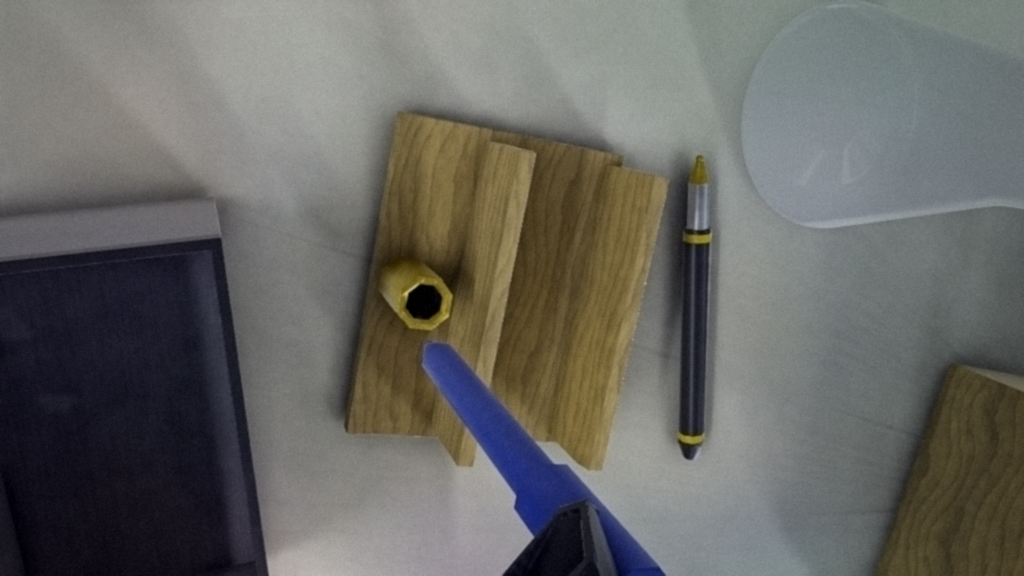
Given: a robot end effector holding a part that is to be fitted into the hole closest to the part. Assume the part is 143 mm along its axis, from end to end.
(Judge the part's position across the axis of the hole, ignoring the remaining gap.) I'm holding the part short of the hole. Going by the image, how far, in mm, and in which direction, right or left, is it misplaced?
2.0 mm, left

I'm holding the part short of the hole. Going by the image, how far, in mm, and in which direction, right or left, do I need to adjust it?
2.0 mm, right

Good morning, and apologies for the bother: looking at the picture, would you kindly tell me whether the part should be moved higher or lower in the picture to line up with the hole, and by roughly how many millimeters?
Higher, by 10.3 mm

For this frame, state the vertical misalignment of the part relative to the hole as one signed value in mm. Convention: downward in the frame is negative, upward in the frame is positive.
-10.3 mm

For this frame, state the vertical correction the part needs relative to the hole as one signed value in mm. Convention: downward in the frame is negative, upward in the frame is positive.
+10.3 mm
